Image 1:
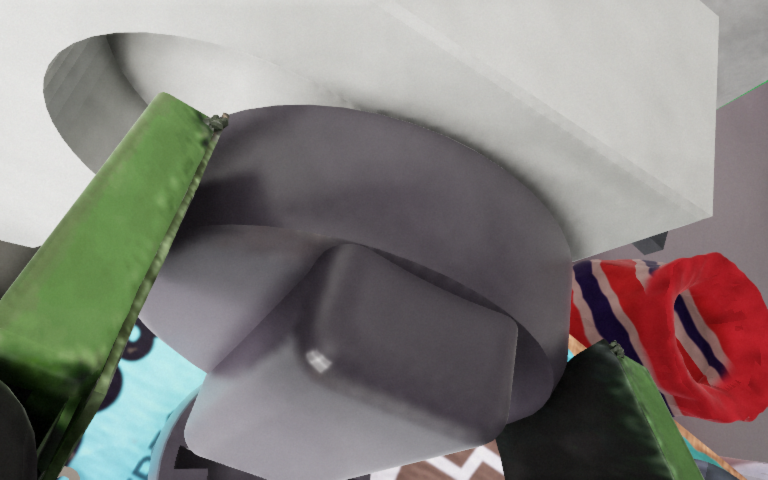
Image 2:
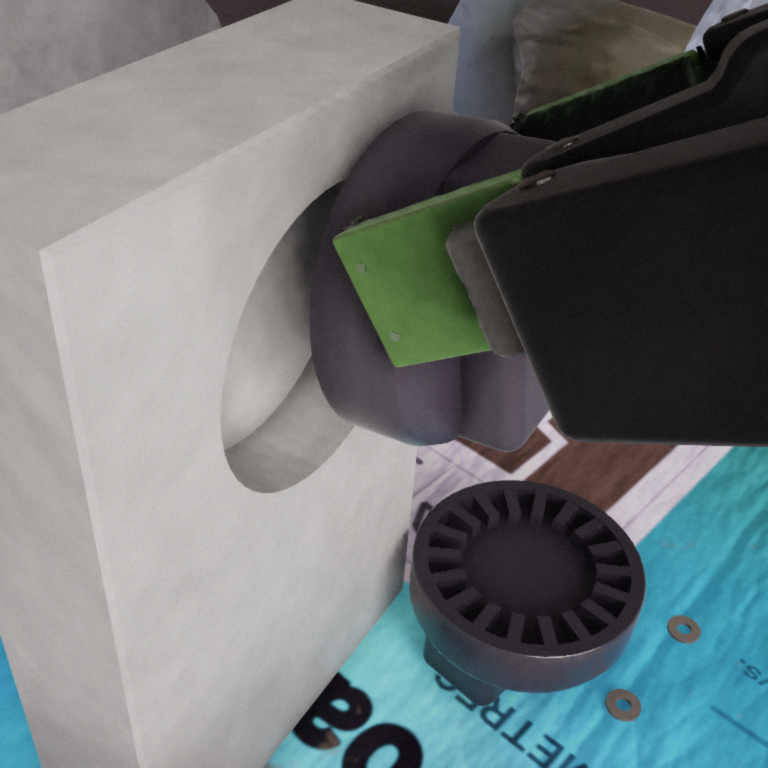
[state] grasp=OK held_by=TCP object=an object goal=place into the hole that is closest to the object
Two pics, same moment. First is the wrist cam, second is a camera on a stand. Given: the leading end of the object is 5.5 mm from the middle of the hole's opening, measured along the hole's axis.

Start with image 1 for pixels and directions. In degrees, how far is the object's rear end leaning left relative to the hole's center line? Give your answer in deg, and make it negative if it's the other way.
0
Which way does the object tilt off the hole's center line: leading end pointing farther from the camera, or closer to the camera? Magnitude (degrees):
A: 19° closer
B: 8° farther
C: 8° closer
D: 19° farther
B
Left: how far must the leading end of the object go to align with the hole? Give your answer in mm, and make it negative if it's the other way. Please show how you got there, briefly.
Leading end at (361, 256), hole at (250, 188)
Gap along the axis ≈ 5.5 mm
Pushed straight in, it lands at (370, 225)
Its miss has a component of 125.1 px right
Scale that way ≈ 6.45 px/mm
Offset = 125.1 / 6.45 = 19.4 mm
=> +19.4
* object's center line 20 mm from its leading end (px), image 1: (325, 378)
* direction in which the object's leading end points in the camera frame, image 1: [0.22, -0.81, 0.55]
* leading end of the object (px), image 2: (404, 273)
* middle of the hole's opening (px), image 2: (328, 339)
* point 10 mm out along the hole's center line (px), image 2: (373, 357)
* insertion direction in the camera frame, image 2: [-0.85, -0.36, 0.38]
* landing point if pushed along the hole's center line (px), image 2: (381, 265)
